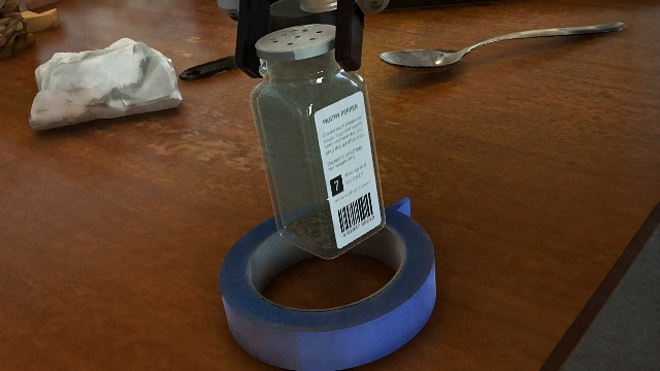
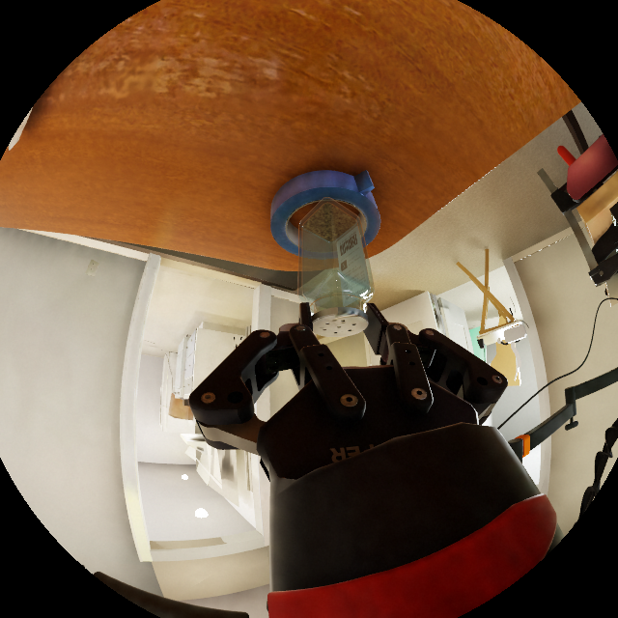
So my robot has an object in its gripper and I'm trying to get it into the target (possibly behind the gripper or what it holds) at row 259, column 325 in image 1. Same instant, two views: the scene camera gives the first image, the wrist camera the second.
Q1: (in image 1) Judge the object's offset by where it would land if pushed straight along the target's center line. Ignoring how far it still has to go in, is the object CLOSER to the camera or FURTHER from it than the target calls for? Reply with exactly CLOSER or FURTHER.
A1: FURTHER
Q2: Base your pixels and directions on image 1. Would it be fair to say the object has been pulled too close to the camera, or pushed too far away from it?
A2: pushed
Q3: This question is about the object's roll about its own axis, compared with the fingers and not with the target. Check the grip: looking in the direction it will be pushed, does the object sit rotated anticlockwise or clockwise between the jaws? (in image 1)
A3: It sits rotated clockwise between the jaws.
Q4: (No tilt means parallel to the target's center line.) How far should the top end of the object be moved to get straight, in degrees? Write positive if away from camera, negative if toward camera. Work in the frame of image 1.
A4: -5.1°
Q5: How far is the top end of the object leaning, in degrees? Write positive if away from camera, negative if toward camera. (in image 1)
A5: +5.1°
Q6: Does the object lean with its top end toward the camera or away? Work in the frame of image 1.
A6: away
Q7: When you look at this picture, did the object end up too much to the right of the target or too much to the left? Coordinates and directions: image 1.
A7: right
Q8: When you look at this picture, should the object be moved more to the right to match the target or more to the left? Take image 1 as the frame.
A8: left
